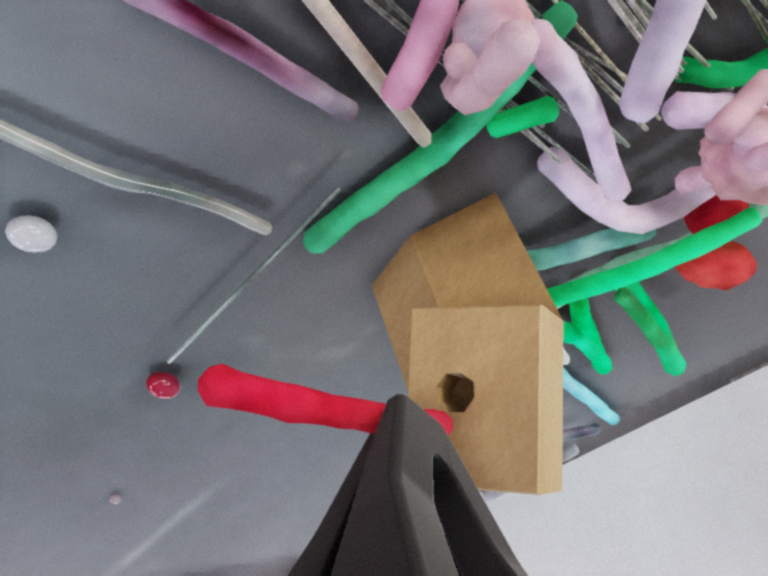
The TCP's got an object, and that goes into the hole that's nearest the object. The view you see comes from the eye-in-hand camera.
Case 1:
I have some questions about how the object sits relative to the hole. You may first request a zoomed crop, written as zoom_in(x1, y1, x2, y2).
zoom_in(360, 330, 540, 510)
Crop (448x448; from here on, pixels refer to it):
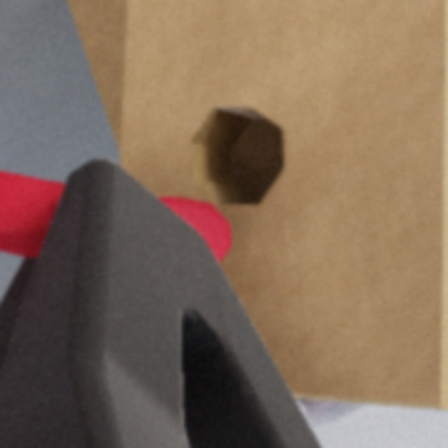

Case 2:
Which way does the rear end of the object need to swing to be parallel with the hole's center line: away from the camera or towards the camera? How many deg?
11° towards

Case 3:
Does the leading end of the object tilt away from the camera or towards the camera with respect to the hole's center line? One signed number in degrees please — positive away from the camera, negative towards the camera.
-11
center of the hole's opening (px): x=236, y=154
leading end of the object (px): x=213, y=237
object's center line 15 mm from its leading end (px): x=121, y=221
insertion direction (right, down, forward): [0.42, 0.20, 0.89]
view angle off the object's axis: 31°
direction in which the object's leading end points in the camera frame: [0.57, 0.23, 0.79]
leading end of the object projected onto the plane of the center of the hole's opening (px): x=221, y=238
